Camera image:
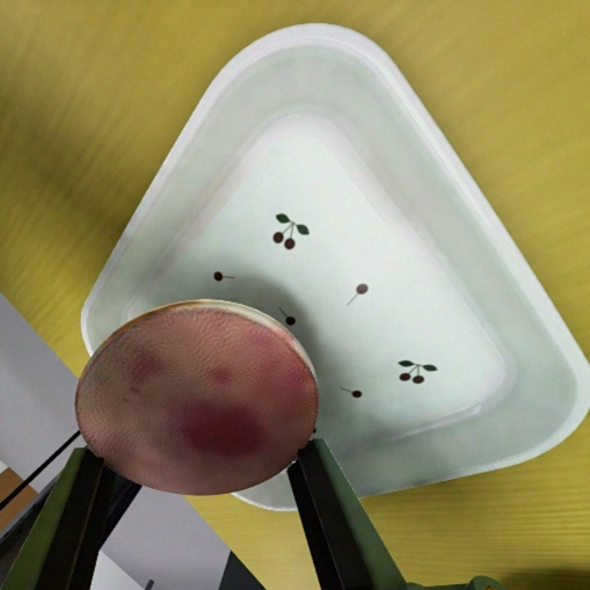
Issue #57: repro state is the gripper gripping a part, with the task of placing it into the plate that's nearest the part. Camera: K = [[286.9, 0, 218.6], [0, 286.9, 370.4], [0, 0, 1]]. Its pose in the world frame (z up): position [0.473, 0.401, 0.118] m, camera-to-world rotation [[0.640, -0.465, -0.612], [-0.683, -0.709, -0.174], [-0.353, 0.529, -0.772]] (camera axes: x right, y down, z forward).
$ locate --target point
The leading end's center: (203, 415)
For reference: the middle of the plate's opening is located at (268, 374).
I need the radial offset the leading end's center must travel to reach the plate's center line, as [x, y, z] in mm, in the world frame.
[17.2, -8.5, 0.0]

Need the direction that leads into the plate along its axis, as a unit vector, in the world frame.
[0.00, 0.00, -1.00]

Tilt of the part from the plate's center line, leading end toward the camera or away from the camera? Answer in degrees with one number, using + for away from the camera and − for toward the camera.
+11

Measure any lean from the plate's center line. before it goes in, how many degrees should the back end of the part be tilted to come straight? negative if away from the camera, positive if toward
-11°

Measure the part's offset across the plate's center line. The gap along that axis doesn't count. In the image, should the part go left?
No

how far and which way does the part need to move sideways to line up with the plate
14.8 mm right

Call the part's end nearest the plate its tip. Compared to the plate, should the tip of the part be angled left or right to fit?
Right.

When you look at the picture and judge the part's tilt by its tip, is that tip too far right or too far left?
The tip is too far left.

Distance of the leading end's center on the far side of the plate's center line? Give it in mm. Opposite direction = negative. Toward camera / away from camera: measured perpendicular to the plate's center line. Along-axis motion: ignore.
+12.1

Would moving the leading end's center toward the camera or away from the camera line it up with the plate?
Toward

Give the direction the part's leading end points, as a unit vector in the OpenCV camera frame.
[-0.07, -0.53, 0.85]

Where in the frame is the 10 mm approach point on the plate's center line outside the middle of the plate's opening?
(262, 389)

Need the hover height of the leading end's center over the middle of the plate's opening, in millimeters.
24.6 mm

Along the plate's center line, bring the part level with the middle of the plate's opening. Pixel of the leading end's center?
(225, 378)
